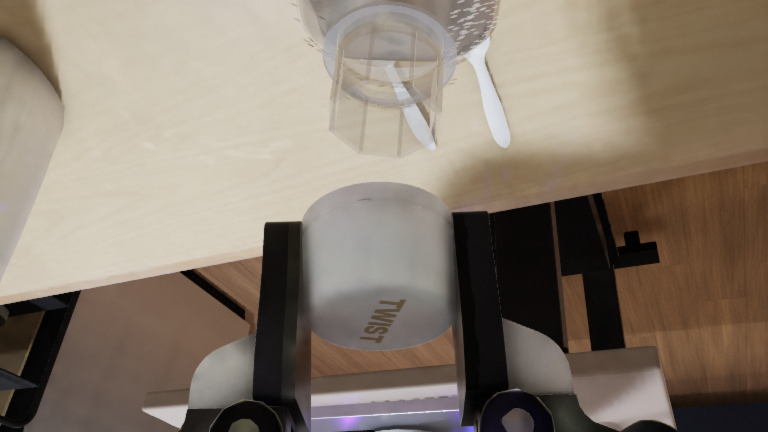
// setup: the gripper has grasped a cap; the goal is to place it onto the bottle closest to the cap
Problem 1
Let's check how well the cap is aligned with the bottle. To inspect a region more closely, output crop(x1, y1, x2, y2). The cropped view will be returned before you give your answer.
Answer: crop(200, 0, 600, 400)
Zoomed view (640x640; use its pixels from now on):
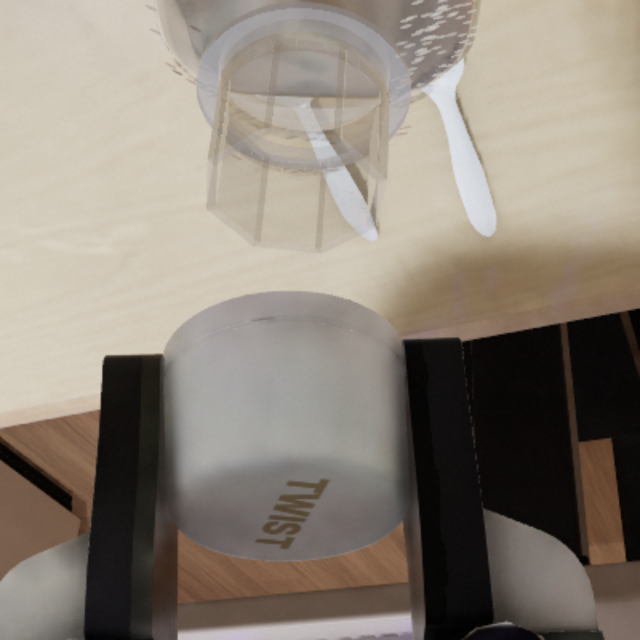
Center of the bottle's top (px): (295, 194)
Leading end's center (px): (283, 365)
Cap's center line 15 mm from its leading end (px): (286, 465)
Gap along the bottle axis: 25 mm
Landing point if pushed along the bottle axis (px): (296, 219)
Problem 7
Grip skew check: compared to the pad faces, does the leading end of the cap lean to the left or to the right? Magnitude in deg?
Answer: 0°
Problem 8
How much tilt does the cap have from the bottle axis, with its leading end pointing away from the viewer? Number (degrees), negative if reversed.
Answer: 1
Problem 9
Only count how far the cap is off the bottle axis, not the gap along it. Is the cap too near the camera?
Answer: No
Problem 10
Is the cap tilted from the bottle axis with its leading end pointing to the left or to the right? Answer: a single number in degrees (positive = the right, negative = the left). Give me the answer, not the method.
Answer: -6
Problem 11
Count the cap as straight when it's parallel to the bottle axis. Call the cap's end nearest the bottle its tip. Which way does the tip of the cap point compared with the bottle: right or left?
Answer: Left
